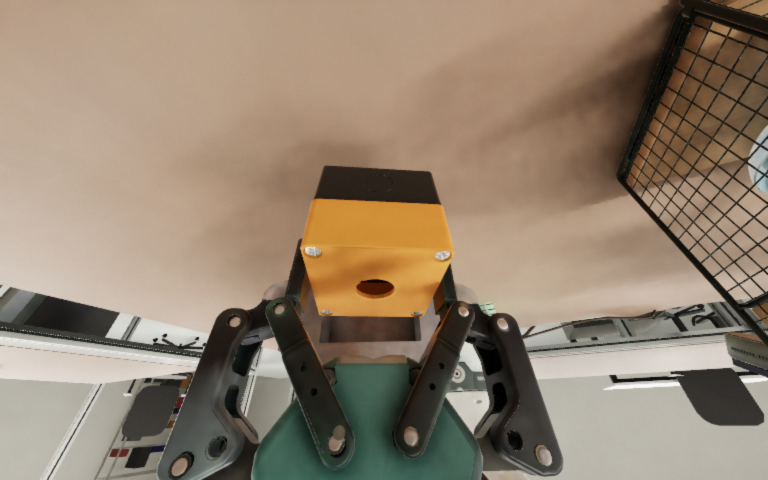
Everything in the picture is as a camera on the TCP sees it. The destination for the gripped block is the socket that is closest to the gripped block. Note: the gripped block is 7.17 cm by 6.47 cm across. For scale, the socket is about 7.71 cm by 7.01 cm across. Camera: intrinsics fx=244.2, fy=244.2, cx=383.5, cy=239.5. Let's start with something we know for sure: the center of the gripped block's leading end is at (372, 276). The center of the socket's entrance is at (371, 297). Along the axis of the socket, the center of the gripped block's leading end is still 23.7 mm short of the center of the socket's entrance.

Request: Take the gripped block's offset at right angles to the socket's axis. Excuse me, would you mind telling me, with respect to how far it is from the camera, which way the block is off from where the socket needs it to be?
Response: Too far from the camera
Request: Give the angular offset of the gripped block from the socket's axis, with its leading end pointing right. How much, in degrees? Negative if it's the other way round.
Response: -5
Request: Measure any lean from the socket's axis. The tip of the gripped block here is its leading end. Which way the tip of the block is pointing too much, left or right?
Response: It points too much to the left.
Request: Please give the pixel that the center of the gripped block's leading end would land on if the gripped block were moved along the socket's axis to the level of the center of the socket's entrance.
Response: (373, 289)
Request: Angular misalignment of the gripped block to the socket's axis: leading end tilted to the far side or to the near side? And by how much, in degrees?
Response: Near side, 5°
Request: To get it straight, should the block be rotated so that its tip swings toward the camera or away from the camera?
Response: Away from the camera
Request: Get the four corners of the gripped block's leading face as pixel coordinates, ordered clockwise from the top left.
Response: (331, 243), (413, 246), (422, 317), (320, 316)
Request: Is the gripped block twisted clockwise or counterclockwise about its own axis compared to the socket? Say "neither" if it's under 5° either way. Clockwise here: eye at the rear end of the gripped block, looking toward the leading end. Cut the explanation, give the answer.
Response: neither
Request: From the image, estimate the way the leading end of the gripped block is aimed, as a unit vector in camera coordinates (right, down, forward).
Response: [-0.08, 0.65, 0.76]
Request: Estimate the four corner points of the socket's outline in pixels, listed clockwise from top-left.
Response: (329, 261), (413, 260), (422, 340), (318, 343)
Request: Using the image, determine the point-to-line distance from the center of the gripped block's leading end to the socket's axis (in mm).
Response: 7 mm
